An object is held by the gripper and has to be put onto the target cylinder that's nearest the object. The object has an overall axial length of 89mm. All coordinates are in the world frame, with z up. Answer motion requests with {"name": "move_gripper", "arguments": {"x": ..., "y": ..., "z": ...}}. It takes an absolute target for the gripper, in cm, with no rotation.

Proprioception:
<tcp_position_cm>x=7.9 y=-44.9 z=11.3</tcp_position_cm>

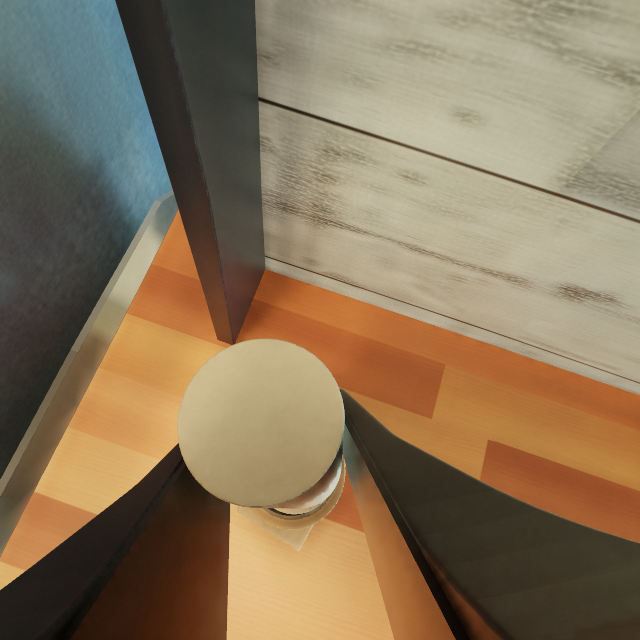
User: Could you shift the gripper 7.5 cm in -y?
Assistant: {"name": "move_gripper", "arguments": {"x": 7.9, "y": -52.4, "z": 11.3}}
